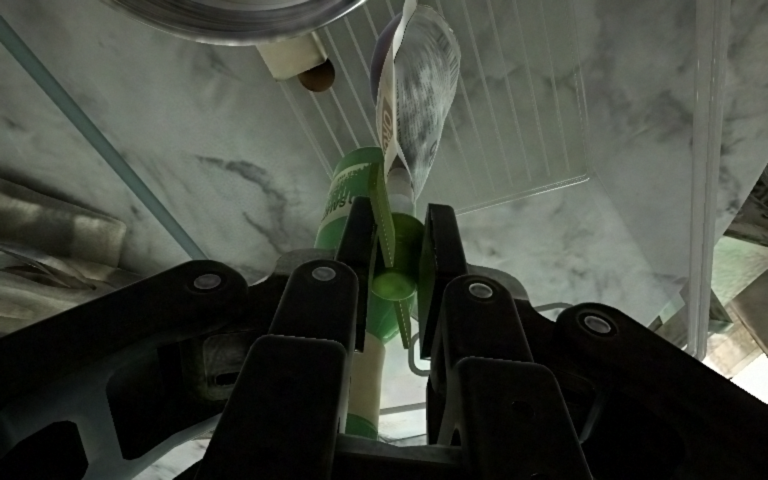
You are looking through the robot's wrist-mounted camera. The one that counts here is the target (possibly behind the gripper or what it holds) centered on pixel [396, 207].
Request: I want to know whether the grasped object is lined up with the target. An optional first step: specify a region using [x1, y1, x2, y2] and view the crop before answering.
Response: [290, 150, 460, 320]
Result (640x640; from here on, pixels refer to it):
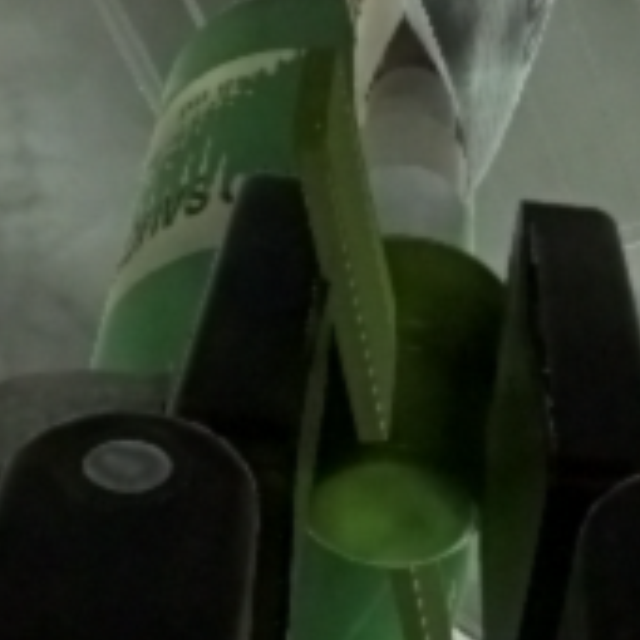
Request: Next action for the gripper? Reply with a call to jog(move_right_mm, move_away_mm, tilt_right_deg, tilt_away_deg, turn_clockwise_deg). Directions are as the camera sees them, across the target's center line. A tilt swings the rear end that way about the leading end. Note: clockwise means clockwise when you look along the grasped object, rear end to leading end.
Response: jog(-0.4, -2.5, 1, -5, 0)
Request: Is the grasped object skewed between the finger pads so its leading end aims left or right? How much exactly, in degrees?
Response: 0°
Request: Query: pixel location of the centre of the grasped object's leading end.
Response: (401,304)
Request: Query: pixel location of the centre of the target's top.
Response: (401,216)
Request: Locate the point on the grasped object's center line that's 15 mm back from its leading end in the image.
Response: (390,454)
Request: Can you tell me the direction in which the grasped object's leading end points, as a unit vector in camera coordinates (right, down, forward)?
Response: [0.07, -0.71, 0.70]
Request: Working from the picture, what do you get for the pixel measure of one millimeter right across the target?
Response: 12.7
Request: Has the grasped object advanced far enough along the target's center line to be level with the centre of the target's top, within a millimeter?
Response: no
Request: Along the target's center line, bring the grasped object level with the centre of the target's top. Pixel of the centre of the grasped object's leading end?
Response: (404,241)
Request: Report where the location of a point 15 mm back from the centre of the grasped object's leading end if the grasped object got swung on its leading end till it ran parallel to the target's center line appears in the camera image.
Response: (393,440)
